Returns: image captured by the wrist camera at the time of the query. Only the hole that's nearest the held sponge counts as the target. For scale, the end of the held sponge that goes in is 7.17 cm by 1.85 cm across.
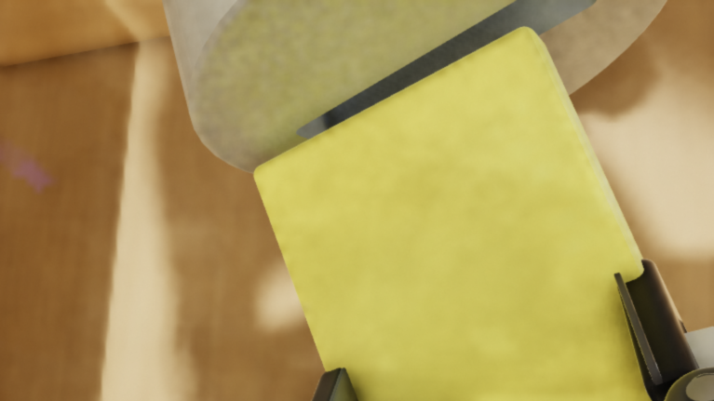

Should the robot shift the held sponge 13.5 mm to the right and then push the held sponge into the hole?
No. Tilt the held sponge's back end 2° to the left and 12° toward the viewer, pivoting on its leading end. Then make that move, and guide it straight in.

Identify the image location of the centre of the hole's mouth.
(438, 70)

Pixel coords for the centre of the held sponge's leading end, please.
(388, 105)

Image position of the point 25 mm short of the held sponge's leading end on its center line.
(430, 206)

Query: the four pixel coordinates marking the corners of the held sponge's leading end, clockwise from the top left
(247, 169), (526, 19), (541, 37), (286, 169)

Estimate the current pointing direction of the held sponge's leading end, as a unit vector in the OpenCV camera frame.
[-0.37, -0.92, 0.13]

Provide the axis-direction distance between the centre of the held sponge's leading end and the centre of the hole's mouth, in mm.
3.8

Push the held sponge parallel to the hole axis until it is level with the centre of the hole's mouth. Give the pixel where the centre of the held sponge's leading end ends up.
(383, 92)

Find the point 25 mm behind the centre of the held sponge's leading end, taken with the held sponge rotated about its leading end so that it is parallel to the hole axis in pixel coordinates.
(424, 204)

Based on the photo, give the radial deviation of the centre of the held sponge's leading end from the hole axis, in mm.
13.5
